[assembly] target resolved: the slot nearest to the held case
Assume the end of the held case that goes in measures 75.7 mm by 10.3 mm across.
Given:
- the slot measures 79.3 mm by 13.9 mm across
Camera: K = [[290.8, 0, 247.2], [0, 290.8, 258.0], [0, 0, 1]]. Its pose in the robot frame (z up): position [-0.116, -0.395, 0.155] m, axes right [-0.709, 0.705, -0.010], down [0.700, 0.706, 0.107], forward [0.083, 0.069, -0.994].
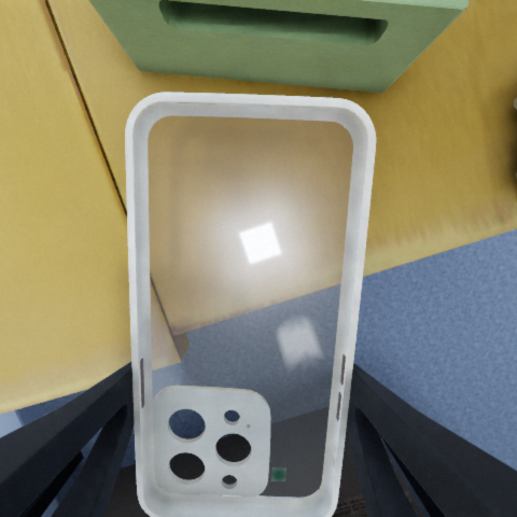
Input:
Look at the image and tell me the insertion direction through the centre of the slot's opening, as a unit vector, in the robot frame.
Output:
[-0.77, -0.64, 0.00]

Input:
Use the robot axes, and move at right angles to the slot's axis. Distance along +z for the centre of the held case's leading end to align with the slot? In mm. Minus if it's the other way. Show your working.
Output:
Move right ≈ 4.7 mm, along [-0.64, 0.77, -0.01]
Move to the far side ≈ 20.4 mm, along [0.01, -0.01, -1.00]
z: 4.7 × -0.01 + 20.4 × -1.0 = -20.4 mm
So: -20.4

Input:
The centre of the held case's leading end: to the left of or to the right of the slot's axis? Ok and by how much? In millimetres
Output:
left, 4.7 mm

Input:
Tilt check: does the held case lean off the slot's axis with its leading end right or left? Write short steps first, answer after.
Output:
Leading end at (251, 97)
50 mm back along its center line: (245, 260)
If it were straight, that would be at (237, 261)
The difference has a component of 8.4 px right
At about 3.08 px/mm, that's 8.4 / 3.08 = 2.7 mm
Its back end leans asin(2.7 / 50) = 3° that way, so its leading end points left
So: left

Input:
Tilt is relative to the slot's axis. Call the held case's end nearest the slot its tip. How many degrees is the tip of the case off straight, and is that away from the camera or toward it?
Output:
4°, toward the camera

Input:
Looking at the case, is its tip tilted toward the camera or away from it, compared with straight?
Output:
toward

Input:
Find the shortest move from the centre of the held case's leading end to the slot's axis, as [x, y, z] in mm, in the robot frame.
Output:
[-2.9, 3.4, -20.4]

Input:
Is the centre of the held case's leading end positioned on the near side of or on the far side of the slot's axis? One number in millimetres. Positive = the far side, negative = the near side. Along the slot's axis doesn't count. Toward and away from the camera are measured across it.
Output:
-20.4

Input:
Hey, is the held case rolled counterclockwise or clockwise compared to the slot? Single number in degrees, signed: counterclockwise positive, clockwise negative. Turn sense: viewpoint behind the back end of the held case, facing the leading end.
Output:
0
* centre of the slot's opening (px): (272, 24)
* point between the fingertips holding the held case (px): (242, 374)
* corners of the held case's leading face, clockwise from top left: (145, 87), (358, 94), (347, 105), (155, 99)
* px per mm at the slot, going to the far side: 1.9
